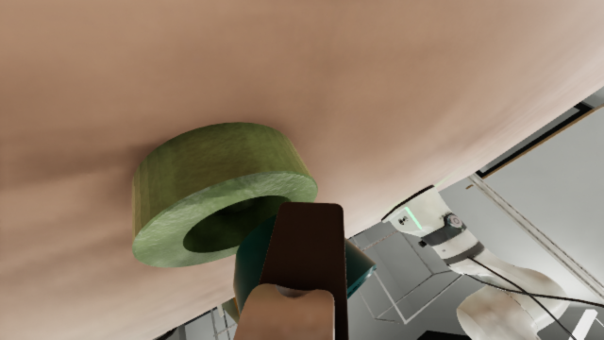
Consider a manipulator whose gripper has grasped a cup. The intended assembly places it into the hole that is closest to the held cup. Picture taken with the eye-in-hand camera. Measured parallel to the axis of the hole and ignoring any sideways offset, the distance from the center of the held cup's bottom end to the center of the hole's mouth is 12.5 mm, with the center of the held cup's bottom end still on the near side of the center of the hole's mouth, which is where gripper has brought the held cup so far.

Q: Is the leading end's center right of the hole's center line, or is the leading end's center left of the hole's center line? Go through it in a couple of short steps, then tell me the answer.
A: Leading end at (273, 238), hole at (244, 226)
Gap along the axis ≈ 12.5 mm
Pushed straight in, it lands at (266, 218)
Its miss has a component of 22.7 px right
Scale that way ≈ 1.8 px/mm
Offset = 22.7 / 1.8 = 12.6 mm
Final answer: Right
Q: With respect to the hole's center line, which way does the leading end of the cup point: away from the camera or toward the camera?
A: Away
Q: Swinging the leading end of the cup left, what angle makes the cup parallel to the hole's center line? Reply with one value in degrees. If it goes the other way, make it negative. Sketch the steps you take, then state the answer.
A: Leading end at (273, 238)
10 mm back along its center line: (283, 252)
If it were straight, that would be at (280, 255)
The difference has a component of 3.2 px right
At about 1.92 px/mm, that's 3.2 / 1.92 = 1.7 mm
Its tail end leans asin(1.7 / 10) = 10° that way, so its leading end points left
Final answer: -10
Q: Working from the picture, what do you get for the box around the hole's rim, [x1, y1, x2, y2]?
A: [183, 195, 292, 252]
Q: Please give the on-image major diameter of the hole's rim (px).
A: 117 px
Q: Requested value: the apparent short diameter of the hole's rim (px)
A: 41 px
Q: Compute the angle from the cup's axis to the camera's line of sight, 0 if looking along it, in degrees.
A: 66 degrees
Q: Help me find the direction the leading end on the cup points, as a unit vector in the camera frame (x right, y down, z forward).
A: [-0.59, -0.58, 0.56]
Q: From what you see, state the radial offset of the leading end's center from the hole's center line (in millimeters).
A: 12.8 mm
